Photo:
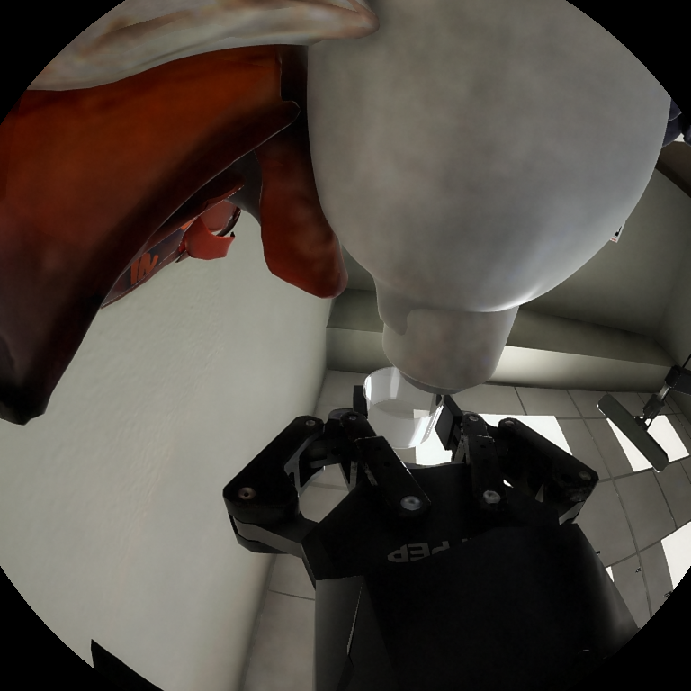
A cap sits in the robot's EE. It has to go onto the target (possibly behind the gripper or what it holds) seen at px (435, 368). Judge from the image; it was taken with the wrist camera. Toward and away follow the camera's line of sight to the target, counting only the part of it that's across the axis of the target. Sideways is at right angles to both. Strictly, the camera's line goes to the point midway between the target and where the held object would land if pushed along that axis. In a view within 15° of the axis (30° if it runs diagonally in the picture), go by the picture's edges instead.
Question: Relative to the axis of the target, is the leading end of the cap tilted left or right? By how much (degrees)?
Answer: left, 1.2°

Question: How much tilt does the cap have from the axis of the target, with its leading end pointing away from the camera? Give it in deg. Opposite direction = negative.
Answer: 3.2

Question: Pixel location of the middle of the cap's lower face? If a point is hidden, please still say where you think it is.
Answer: (404, 390)

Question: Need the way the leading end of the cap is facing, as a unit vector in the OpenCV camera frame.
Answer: [0.03, -0.86, -0.51]

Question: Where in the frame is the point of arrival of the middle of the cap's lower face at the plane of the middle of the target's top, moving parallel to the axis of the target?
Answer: (410, 364)
